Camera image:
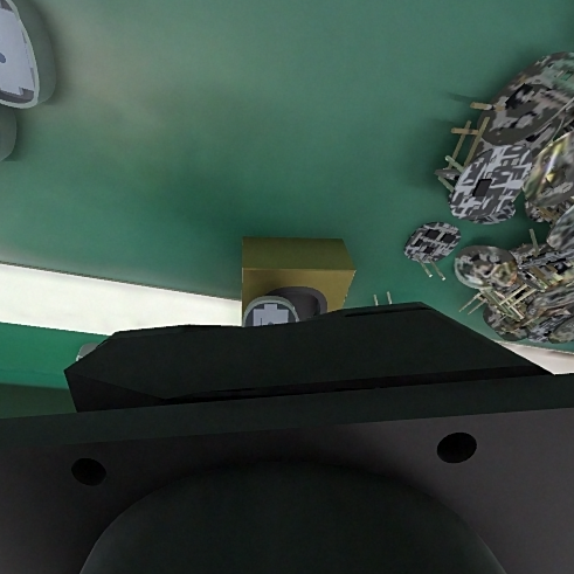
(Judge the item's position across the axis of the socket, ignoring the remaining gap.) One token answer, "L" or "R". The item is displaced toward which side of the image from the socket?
L
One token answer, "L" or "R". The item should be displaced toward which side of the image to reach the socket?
R
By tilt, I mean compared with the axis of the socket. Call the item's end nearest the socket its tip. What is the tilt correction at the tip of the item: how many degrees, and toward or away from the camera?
32.0° toward the camera
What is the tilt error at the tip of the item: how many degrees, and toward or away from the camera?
32.0° away from the camera
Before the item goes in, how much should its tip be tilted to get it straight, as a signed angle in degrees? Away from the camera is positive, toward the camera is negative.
-32.0°
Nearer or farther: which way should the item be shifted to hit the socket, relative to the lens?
Farther
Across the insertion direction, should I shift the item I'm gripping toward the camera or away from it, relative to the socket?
I should shift it away from the camera.
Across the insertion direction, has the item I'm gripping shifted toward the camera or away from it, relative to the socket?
It has shifted toward the camera.
